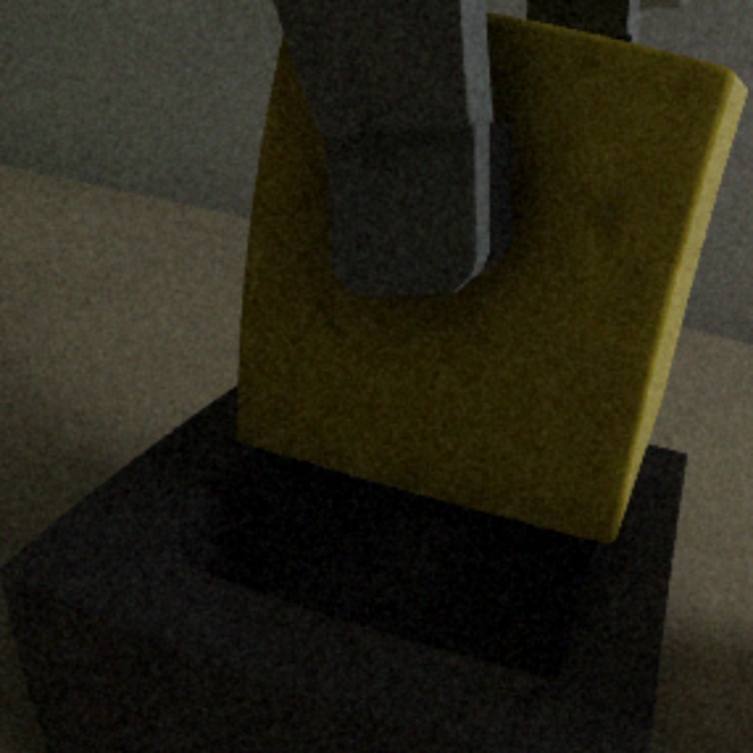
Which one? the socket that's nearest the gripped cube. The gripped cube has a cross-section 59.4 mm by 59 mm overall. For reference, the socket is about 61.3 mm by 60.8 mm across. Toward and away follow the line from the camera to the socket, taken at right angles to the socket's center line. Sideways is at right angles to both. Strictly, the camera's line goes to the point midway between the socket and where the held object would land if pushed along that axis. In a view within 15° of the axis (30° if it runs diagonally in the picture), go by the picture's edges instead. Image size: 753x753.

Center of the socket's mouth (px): (407, 506)
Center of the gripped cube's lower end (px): (474, 419)
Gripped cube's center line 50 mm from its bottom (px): (533, 119)
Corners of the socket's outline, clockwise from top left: (141, 549), (320, 392), (616, 474), (556, 679)
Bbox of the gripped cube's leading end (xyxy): [234, 334, 661, 548]
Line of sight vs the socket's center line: 59°
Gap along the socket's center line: 9.5 mm
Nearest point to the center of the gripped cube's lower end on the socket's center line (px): (412, 452)

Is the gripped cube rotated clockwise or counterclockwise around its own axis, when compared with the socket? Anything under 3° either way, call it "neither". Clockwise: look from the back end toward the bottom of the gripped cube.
neither

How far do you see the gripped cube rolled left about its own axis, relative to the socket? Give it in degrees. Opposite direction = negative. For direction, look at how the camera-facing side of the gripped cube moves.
+1

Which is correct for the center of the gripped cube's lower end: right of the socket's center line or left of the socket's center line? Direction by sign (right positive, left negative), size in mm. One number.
+9.3

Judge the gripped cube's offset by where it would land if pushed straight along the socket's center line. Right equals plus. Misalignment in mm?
9.3 mm

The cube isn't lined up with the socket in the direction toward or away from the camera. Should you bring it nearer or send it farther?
Nearer

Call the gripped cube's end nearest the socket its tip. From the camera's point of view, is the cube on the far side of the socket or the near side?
The far side

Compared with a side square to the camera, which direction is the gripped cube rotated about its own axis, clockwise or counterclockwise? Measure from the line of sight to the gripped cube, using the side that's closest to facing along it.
Clockwise

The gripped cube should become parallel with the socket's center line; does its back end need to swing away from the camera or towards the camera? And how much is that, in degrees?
Towards, 1°

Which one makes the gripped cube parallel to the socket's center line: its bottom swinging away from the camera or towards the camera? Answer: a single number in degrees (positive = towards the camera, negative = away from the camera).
-1
